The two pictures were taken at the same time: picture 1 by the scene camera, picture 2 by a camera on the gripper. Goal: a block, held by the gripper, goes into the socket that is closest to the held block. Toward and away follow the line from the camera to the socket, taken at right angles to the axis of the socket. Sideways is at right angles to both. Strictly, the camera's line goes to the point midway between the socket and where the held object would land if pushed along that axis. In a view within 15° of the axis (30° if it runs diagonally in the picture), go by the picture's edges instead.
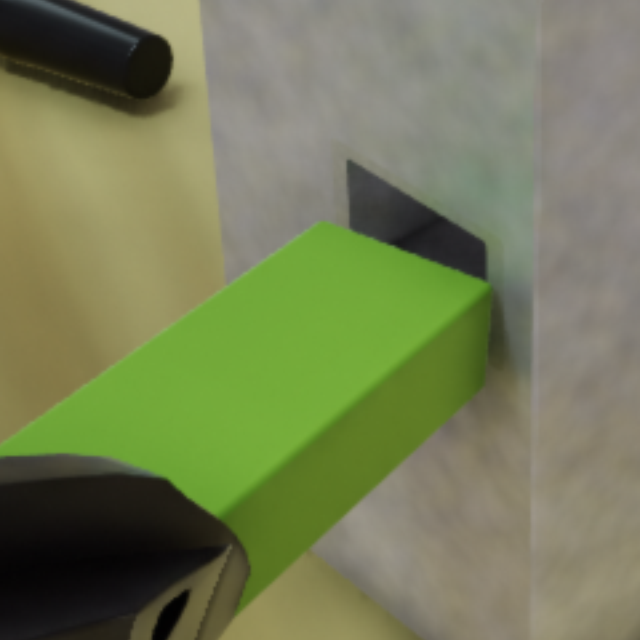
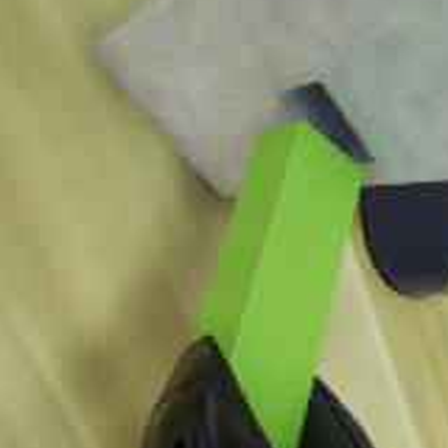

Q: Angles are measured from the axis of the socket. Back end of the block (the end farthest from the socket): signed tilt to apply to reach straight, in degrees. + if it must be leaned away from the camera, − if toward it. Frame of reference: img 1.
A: 15°
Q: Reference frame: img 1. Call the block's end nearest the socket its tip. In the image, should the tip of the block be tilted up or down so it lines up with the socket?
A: down
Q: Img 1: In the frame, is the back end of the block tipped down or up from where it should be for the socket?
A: down
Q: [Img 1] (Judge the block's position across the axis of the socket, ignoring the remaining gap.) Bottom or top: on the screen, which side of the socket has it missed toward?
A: bottom
